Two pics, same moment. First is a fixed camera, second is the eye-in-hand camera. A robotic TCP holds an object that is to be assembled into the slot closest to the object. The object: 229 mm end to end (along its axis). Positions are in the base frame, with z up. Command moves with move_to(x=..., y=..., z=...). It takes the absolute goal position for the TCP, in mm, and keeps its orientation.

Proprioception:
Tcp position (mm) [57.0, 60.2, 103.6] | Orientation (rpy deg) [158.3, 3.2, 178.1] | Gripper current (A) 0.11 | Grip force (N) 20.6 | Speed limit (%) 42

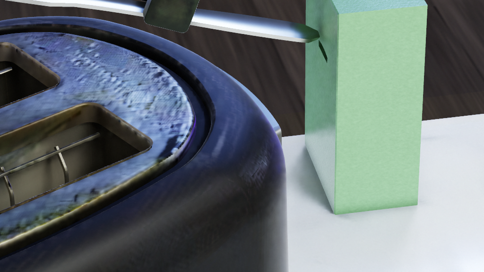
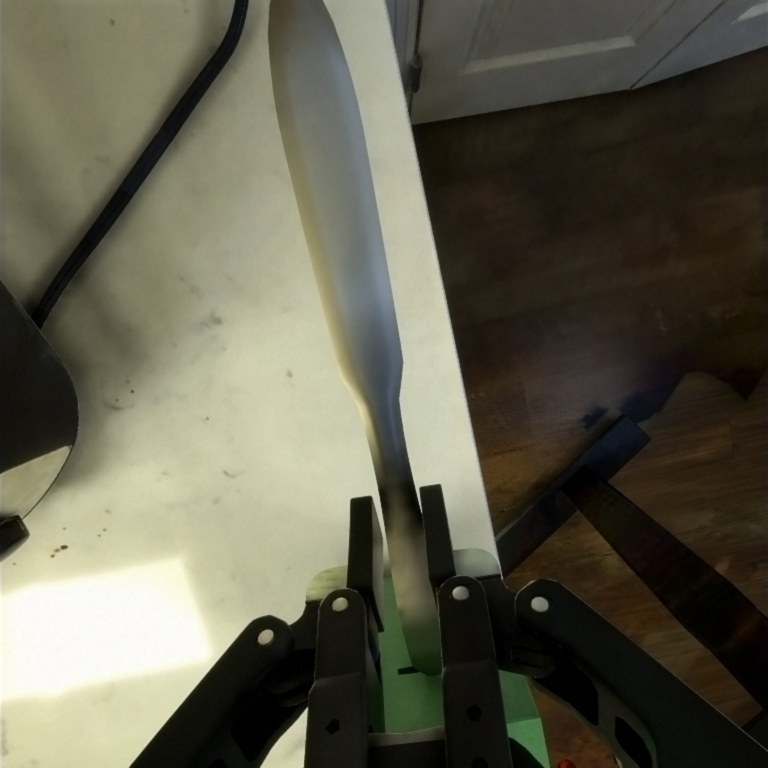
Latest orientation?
[158.3, 3.2, 178.1]
